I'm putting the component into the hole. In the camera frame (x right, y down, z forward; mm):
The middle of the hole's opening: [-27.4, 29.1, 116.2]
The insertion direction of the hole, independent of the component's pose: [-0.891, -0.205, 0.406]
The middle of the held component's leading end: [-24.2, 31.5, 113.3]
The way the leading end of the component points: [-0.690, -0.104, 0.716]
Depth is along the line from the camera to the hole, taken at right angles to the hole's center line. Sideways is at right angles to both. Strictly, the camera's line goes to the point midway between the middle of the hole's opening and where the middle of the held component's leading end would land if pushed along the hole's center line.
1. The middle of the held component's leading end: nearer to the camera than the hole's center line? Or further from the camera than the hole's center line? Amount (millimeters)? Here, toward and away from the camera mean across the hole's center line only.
Nearer, 0.5 mm
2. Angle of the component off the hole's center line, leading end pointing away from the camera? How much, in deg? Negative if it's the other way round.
22
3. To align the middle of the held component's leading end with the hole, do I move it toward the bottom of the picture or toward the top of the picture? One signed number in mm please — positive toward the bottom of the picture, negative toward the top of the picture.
-1.9
